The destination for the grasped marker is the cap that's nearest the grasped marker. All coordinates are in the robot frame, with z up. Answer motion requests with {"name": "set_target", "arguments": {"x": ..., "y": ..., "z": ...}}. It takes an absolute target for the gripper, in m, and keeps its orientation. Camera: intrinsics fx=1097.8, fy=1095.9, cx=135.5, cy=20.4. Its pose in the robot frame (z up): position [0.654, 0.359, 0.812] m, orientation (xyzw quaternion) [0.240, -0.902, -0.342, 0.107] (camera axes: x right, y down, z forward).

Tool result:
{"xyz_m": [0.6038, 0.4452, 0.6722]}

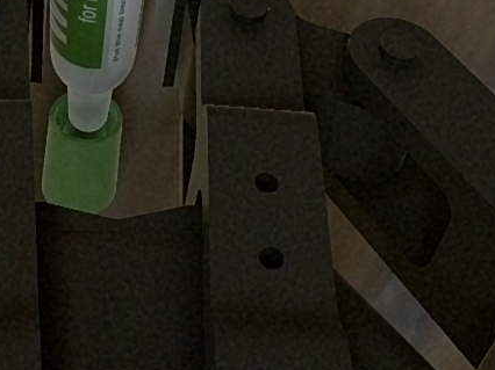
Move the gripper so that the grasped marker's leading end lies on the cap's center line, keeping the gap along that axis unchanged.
{"name": "set_target", "arguments": {"x": 0.6031, "y": 0.4448, "z": 0.6668}}
